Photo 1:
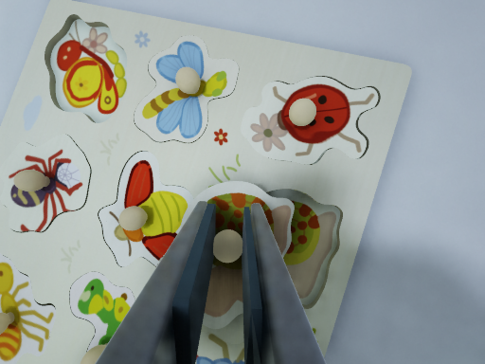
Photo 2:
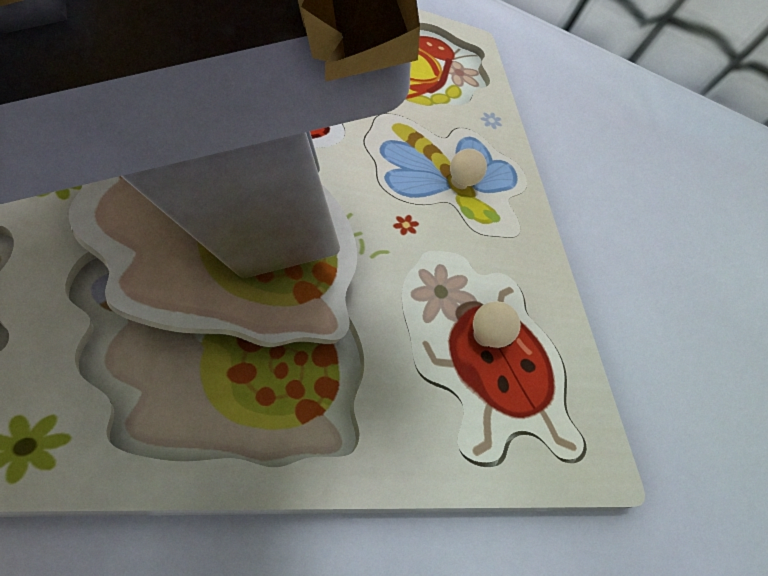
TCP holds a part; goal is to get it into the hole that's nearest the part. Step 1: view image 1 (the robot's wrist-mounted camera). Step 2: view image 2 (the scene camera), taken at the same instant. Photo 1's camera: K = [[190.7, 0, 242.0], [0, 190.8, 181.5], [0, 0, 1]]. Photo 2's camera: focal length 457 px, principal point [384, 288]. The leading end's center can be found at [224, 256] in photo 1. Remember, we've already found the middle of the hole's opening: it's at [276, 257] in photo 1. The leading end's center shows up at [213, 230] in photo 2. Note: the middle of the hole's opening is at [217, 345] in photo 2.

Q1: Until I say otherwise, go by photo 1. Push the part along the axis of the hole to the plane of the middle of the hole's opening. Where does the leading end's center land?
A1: [230, 248]
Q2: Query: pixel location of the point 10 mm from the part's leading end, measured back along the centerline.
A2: [223, 262]
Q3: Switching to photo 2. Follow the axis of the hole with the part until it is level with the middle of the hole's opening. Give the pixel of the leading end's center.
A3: [213, 261]
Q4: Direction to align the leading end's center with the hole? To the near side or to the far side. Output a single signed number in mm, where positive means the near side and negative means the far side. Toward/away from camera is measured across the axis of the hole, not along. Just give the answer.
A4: 23.2
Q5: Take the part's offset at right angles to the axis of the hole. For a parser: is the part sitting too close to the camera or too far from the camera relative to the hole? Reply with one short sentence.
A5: It is too far from the camera.
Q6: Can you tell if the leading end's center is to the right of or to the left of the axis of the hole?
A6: Left
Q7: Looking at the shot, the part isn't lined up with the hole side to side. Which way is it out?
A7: Left
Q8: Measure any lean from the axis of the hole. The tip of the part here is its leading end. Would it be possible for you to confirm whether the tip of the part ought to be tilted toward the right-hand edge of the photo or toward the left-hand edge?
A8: It ought to be tilted toward the right-hand edge.
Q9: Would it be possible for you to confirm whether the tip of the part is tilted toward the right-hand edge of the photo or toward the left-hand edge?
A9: It is tilted toward the left-hand edge.
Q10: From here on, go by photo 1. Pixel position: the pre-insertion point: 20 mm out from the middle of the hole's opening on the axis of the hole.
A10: [278, 273]
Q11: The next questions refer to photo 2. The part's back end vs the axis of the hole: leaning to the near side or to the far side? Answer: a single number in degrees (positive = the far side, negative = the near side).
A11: -10
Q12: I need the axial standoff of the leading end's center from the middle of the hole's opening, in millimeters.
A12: 12.6
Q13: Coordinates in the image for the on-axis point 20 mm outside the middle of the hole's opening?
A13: [218, 301]
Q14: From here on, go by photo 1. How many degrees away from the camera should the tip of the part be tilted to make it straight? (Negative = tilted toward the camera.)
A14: -7°
